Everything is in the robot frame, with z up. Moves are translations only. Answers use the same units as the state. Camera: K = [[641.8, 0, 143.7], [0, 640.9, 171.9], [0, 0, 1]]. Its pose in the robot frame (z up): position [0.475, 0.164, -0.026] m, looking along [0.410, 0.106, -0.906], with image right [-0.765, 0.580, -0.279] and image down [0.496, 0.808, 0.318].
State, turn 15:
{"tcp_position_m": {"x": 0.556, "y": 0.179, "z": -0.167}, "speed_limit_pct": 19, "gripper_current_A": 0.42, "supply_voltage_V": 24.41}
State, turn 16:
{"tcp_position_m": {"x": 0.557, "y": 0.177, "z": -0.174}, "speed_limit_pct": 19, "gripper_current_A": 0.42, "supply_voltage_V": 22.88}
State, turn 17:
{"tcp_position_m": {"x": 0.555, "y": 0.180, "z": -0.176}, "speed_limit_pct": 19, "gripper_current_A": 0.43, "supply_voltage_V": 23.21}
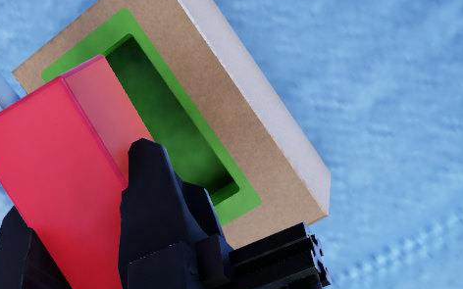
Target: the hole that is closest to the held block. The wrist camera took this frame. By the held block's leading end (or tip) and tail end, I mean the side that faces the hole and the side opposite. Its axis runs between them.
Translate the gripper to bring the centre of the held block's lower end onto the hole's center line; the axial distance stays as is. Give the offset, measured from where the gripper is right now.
{"x": -0.002, "y": 0.000, "z": 0.000}
